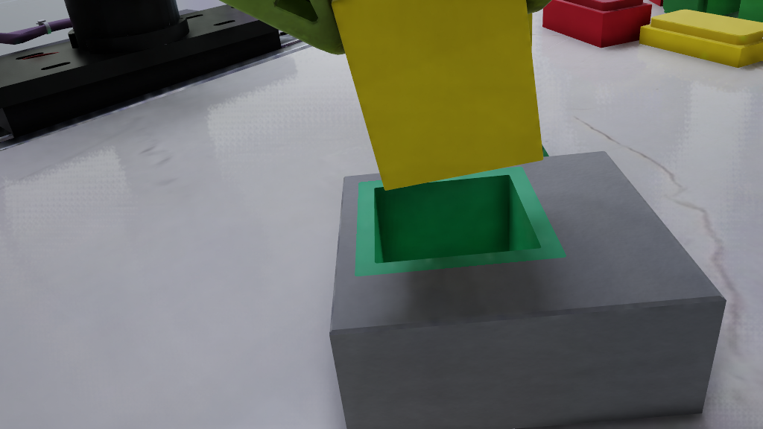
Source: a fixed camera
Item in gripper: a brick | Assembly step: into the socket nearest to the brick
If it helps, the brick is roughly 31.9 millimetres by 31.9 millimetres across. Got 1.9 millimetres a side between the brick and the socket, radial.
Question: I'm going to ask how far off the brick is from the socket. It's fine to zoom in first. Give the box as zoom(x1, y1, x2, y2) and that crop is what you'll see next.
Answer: zoom(290, 0, 690, 400)
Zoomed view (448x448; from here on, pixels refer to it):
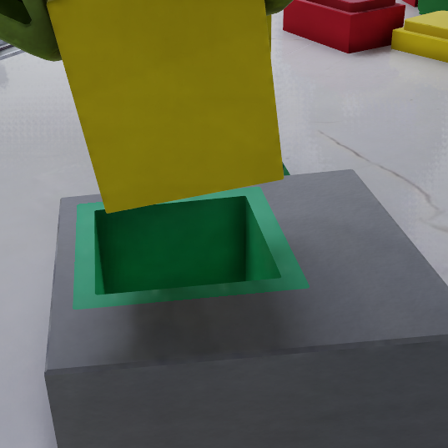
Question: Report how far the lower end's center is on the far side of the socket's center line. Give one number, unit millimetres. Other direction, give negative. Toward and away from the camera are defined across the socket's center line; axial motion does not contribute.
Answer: -1.9
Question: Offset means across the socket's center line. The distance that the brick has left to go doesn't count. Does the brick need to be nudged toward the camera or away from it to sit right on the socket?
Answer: Away from it
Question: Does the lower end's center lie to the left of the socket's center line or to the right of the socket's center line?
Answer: Right
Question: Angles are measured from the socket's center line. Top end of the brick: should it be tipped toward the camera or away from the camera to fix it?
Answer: away
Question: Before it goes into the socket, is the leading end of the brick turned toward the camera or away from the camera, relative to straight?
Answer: away
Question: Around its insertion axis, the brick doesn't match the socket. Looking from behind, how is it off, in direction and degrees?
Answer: Clockwise by 3.1°
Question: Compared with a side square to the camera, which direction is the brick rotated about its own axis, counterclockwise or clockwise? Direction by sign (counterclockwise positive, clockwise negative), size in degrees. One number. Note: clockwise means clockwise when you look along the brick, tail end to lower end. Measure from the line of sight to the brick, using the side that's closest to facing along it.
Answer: -1.0
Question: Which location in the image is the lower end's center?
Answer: (186, 154)
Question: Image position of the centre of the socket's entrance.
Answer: (177, 240)
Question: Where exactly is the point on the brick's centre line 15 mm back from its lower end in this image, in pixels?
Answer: (172, 84)
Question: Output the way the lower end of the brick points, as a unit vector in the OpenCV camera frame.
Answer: [0.24, 0.80, 0.55]
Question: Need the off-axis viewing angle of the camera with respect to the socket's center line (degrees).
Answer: 60.0°
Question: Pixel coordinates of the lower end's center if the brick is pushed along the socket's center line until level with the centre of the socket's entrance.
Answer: (190, 244)
